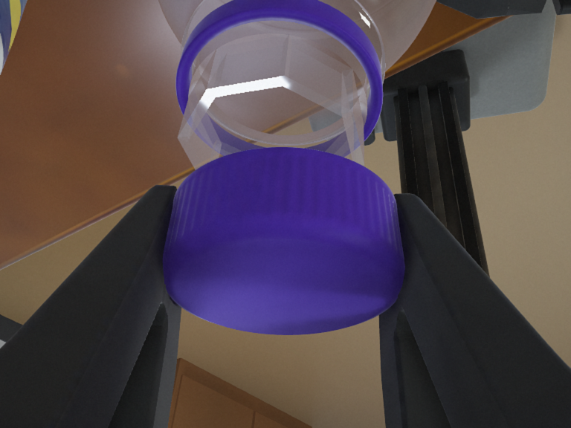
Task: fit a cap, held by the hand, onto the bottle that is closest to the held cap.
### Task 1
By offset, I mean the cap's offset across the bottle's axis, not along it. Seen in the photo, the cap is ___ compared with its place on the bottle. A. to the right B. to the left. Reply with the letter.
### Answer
A

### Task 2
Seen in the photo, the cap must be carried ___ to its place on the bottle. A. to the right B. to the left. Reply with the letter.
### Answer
B

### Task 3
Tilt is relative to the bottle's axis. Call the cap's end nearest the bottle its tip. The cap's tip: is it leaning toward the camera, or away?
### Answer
toward

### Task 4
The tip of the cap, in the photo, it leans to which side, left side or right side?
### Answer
left

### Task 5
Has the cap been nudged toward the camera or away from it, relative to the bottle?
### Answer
Away from it
